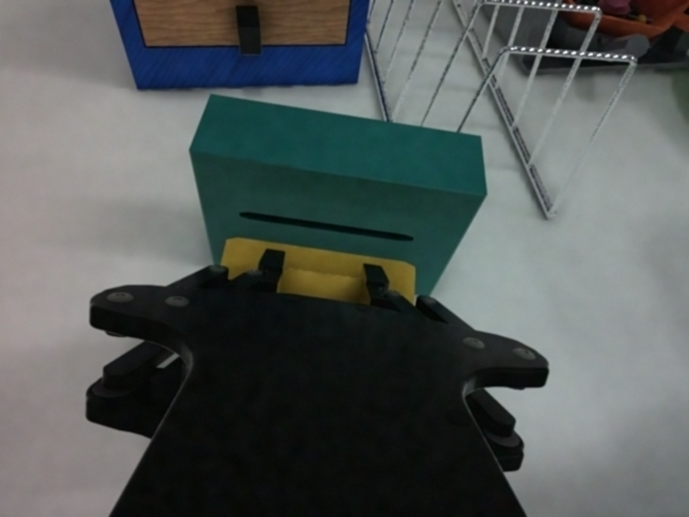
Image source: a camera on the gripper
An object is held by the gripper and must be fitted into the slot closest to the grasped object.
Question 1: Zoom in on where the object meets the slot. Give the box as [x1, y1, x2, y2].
[180, 70, 490, 380]
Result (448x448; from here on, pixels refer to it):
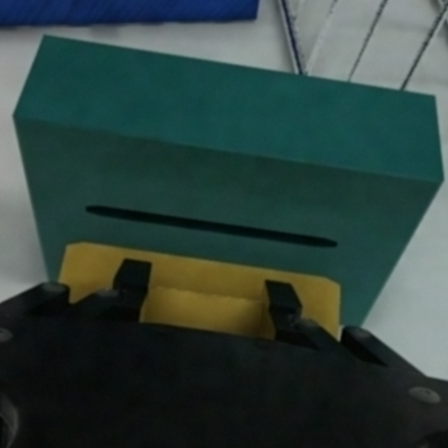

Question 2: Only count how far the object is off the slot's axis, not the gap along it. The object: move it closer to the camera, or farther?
Farther

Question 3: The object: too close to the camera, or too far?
Too close

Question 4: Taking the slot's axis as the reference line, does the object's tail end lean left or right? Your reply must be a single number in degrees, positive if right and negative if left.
+1

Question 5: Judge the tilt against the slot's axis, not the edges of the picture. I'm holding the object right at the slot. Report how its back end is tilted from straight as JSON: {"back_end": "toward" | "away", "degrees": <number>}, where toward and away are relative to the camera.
{"back_end": "away", "degrees": 6}

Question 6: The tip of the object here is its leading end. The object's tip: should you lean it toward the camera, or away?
away

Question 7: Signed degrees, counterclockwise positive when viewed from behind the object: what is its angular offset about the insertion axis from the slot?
-2

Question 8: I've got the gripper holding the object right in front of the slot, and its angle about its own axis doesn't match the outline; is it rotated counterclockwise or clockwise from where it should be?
It's rotated 2° clockwise from where it should be.

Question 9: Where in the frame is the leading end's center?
[205, 263]

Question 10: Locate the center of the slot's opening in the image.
[212, 227]

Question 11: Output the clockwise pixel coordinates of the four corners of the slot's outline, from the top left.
[84, 203], [339, 240], [335, 249], [86, 214]

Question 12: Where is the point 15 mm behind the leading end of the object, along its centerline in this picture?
[199, 316]

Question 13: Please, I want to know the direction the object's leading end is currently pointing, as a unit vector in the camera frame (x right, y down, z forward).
[0.09, -0.88, 0.46]

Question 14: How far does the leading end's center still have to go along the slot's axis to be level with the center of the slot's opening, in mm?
17.6 mm

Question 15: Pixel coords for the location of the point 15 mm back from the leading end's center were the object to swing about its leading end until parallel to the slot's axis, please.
[199, 313]

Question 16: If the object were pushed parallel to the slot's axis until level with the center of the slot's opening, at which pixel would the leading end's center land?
[213, 210]
